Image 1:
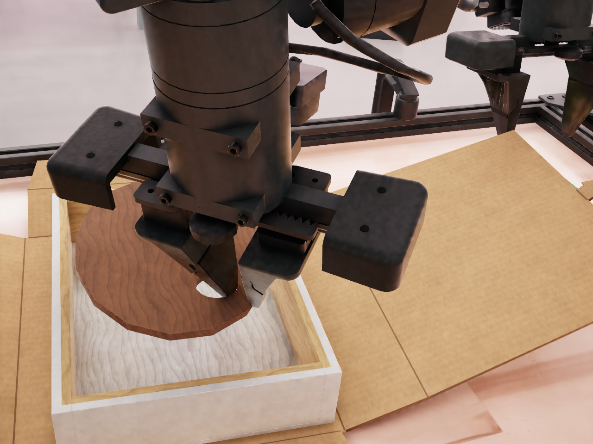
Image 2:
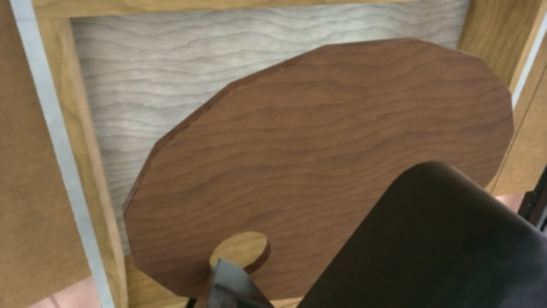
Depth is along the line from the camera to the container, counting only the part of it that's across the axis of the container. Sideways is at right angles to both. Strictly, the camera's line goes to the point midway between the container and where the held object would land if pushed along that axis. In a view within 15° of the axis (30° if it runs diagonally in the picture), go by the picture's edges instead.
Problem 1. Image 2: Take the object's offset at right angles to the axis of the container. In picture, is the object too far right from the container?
No
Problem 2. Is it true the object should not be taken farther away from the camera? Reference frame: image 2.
No
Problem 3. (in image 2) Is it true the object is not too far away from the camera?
Yes
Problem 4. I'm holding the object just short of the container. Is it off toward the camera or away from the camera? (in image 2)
It's off toward the camera.
